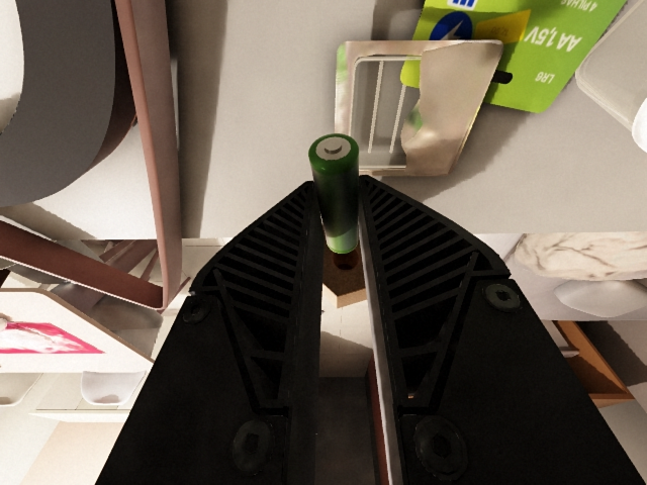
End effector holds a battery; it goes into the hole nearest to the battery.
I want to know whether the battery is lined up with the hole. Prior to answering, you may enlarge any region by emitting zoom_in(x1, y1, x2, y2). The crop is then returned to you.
zoom_in(210, 130, 400, 320)
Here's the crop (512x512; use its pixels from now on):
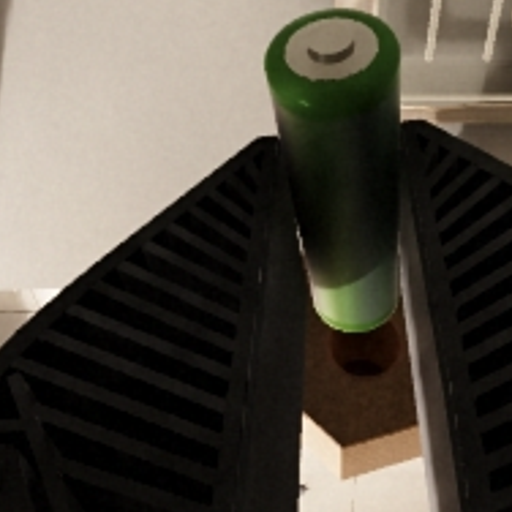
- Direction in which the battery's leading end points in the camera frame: [0.12, 0.51, 0.85]
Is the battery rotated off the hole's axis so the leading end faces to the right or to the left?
Right
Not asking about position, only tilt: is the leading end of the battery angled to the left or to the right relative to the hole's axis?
Right
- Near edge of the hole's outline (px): (362, 376)
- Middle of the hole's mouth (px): (364, 343)
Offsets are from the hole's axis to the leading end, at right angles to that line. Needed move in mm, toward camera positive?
-6 mm
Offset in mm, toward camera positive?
6 mm
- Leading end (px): (356, 297)
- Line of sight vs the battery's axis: 31°
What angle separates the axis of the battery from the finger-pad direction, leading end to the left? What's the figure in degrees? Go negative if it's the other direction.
0
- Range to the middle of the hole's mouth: 14.0 cm
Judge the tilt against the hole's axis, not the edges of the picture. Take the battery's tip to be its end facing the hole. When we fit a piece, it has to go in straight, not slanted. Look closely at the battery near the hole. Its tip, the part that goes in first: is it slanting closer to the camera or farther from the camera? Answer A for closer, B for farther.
A
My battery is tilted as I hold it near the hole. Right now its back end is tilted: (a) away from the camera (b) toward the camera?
a
